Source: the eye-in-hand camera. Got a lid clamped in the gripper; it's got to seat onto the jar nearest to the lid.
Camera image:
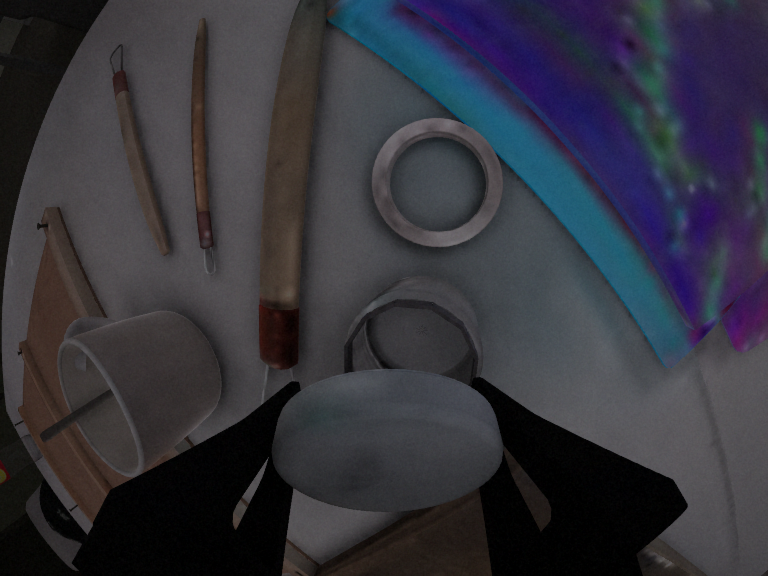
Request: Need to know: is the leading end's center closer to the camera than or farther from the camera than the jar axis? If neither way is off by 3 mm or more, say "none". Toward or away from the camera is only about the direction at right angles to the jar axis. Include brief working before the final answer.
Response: Leading end at [387, 442], jar at [408, 369]
Gap along the axis ≈ 44.6 mm
Pushed straight on, it lands at [409, 375]
Its miss has a component of 5.0 px farther from the camera
Scale that way ≈ 2.27 px/mm
Offset = 5.0 / 2.27 = 2.2 mm
Final answer: none
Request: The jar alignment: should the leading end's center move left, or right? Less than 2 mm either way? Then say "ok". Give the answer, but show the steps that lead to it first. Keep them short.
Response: Leading end at [387, 442], jar at [408, 369]
Gap along the axis ≈ 44.6 mm
Pushed straight on, it lands at [409, 375]
Its miss has a component of 2.3 px right
Scale that way ≈ 2.54 px/mm
Offset = 2.3 / 2.54 = 0.9 mm
Final answer: ok
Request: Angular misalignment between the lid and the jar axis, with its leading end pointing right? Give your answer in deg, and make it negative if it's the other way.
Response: -16
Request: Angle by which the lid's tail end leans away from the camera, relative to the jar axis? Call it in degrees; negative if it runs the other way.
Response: 19
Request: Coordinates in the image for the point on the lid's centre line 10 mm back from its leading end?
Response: [387, 474]
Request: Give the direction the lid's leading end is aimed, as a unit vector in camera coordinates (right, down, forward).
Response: [-0.01, -0.54, 0.84]
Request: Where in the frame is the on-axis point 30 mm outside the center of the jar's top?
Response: [395, 409]
